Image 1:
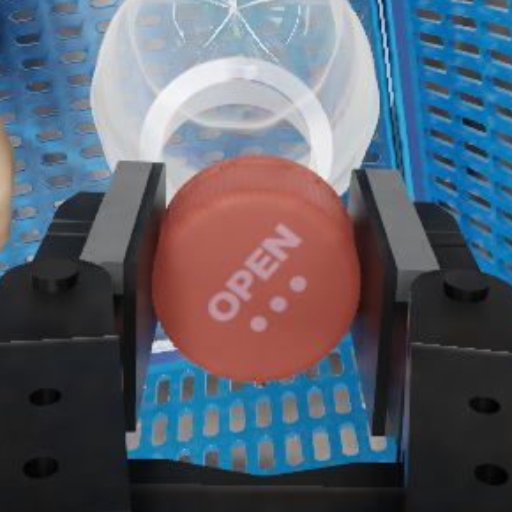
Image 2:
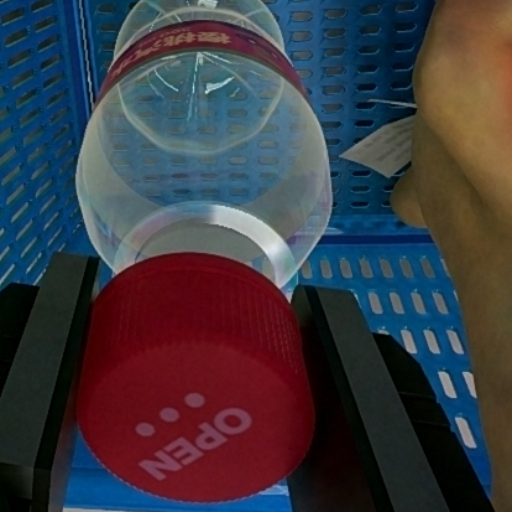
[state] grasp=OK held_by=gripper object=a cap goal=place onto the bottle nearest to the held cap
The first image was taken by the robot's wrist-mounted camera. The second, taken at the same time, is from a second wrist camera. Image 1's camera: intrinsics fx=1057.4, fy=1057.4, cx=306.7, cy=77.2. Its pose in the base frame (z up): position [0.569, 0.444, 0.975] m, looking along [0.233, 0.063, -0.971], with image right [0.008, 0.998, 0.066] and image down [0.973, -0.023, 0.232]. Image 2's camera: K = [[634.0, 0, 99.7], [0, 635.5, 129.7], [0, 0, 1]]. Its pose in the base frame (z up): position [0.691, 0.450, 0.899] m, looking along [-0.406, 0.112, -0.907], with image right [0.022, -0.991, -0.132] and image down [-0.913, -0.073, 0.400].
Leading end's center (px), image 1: (256, 248)
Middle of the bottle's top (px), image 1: (236, 153)
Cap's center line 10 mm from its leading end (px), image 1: (256, 275)
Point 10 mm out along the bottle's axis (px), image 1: (236, 172)
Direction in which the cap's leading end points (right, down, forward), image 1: [-0.05, -0.21, 0.98]
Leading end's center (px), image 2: (191, 337)
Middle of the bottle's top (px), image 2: (203, 284)
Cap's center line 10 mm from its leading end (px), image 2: (192, 395)
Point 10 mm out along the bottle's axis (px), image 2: (204, 323)
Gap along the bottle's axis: 22.3 mm
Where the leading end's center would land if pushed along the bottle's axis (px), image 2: (191, 246)
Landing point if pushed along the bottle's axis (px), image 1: (253, 196)
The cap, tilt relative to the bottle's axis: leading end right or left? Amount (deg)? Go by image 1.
1° right
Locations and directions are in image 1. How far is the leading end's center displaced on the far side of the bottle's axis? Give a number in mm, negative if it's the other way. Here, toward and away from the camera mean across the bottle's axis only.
7.6
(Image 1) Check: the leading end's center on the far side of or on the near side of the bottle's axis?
Far side
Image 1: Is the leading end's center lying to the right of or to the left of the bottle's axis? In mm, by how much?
2.6 mm right
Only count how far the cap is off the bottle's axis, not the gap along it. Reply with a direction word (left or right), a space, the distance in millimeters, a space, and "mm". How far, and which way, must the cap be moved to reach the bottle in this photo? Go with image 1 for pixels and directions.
left 2.6 mm
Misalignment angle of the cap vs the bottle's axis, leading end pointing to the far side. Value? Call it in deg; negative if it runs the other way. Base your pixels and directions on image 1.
1
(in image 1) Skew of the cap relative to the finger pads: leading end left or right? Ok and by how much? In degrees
0°
